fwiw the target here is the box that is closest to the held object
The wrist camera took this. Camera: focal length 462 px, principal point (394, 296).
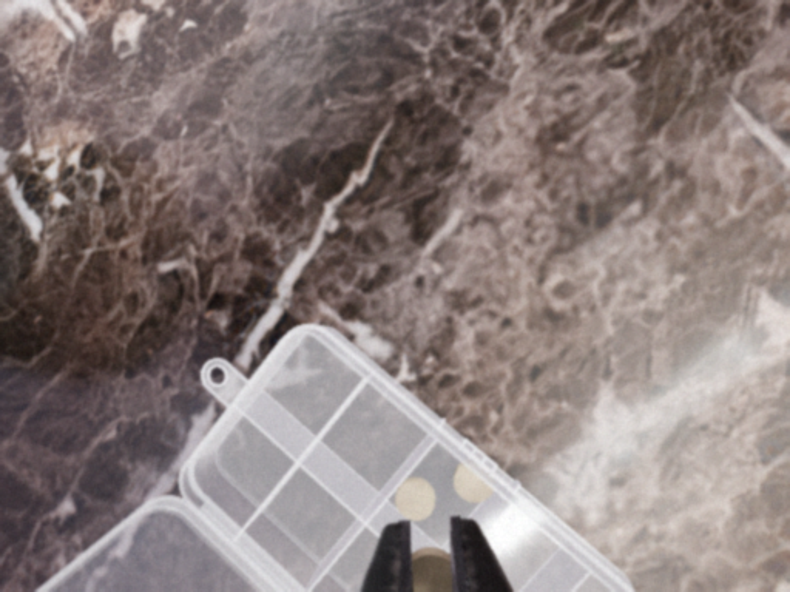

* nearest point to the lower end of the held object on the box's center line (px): (428, 570)
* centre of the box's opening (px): (436, 514)
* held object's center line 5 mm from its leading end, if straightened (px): (428, 585)
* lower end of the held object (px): (430, 570)
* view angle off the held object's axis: 33°
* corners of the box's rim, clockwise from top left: (436, 441), (509, 503), (436, 586), (367, 524)
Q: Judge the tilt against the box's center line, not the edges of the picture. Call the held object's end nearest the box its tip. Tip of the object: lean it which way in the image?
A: Right
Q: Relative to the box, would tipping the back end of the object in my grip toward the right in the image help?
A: No
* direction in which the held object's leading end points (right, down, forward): [0.05, -0.04, 1.00]
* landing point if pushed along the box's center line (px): (438, 514)
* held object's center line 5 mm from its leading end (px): (431, 586)
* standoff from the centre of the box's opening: 25.2 mm
